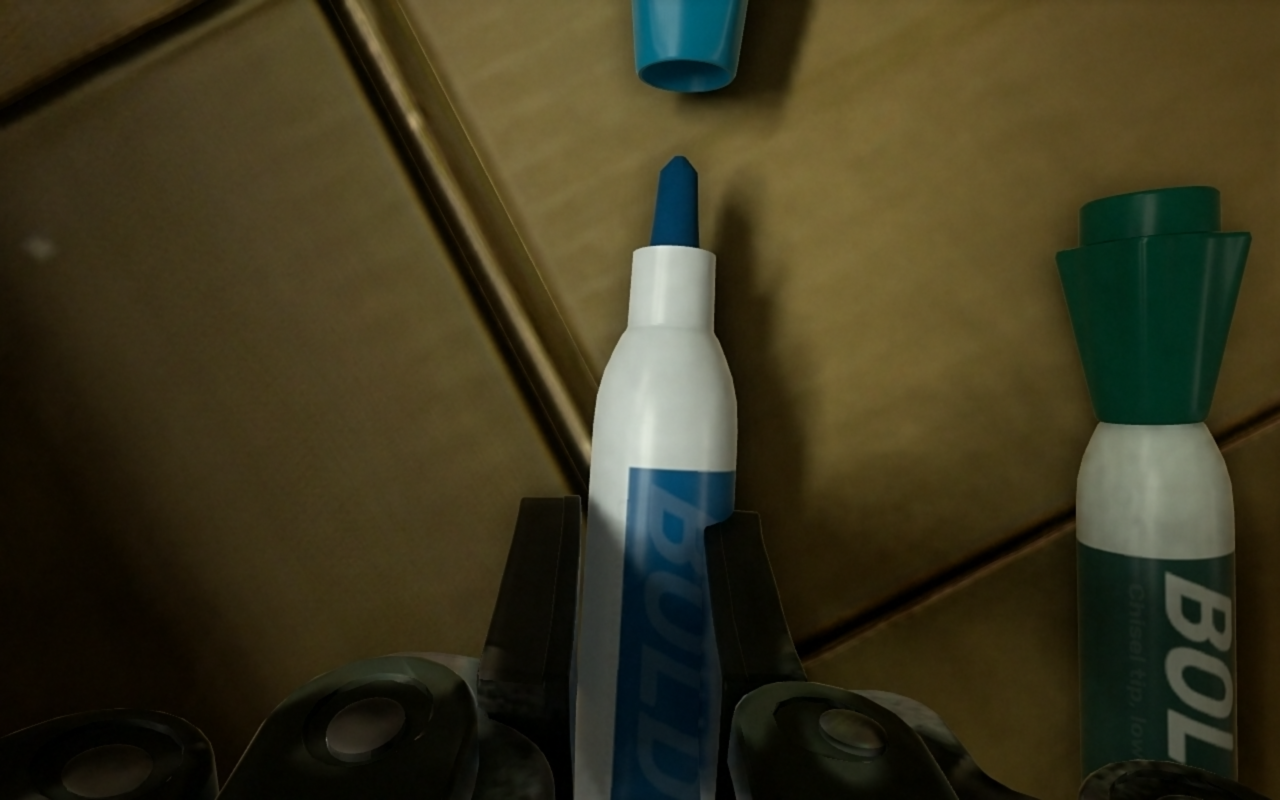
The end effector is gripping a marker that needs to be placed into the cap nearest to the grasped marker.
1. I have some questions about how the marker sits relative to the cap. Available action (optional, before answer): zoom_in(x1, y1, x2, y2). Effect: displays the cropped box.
zoom_in(480, 0, 970, 490)
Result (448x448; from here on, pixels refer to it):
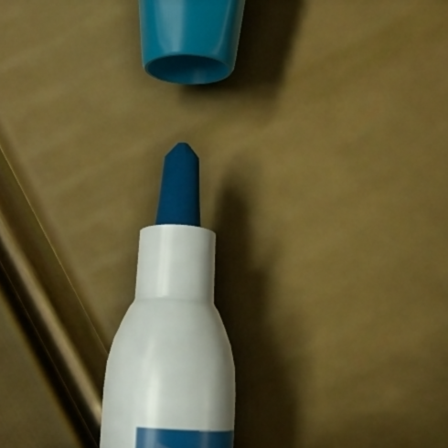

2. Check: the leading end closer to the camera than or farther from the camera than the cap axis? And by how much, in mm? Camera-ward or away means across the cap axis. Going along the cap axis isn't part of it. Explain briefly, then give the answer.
Leading end at x=182, y=144, cap at x=188, y=70
Gap along the axis ≈ 10.4 mm
Pushed straight in, it lands at x=186, y=64
Its miss has a component of 6.0 px closer to the camera
Scale that way ≈ 2.61 px/mm
Offset = 6.0 / 2.61 = 2.3 mm
Answer: 2.3 mm closer

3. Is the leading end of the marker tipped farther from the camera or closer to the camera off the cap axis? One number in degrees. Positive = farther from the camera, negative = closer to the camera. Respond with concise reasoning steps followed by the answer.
If it were straight, the marker would be seen about 77° from end-on
It's seen about 71° from end-on
Its tail end leans 77 - 71 = 6° closer to the camera, so its leading end points farther from the camera
Answer: +6

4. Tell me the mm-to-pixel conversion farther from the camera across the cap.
2.6

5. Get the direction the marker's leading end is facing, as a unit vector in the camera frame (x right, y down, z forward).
[0.05, -1.00, 0.03]

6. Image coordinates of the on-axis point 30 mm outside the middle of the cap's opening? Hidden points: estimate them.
x=176, y=292

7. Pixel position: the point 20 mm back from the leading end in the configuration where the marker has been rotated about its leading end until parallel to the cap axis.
x=175, y=294
